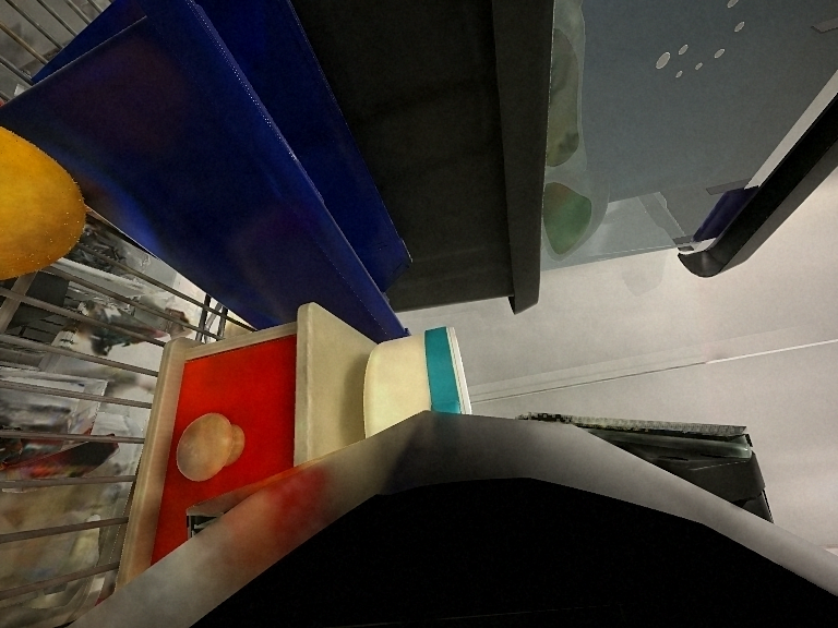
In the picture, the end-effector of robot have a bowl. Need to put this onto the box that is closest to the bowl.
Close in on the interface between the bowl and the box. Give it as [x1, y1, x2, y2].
[140, 158, 610, 628]
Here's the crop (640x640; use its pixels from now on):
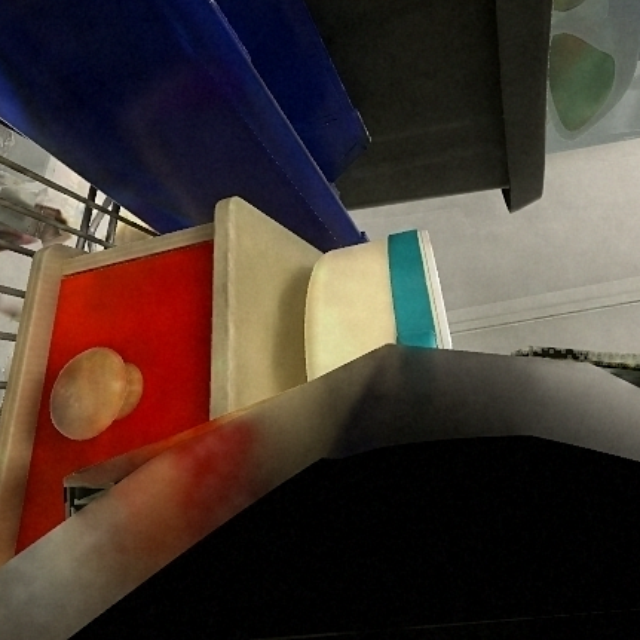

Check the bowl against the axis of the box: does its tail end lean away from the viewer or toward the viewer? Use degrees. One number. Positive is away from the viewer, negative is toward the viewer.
7.8

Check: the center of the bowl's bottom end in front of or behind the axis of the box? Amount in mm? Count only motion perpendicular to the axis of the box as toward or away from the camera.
in front, 1 mm
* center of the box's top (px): (312, 371)
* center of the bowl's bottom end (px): (335, 364)
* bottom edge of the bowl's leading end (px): (347, 485)
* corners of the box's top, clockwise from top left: (230, 188), (346, 267), (371, 501), (226, 635)
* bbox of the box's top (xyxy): [226, 188, 371, 635]
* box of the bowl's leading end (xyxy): [302, 260, 357, 490]
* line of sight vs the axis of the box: 66.2°
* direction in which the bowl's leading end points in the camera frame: [-0.98, 0.18, 0.07]
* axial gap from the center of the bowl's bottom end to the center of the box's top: 13 mm
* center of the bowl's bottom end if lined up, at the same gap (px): (335, 367)
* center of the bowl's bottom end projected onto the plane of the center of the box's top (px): (311, 368)
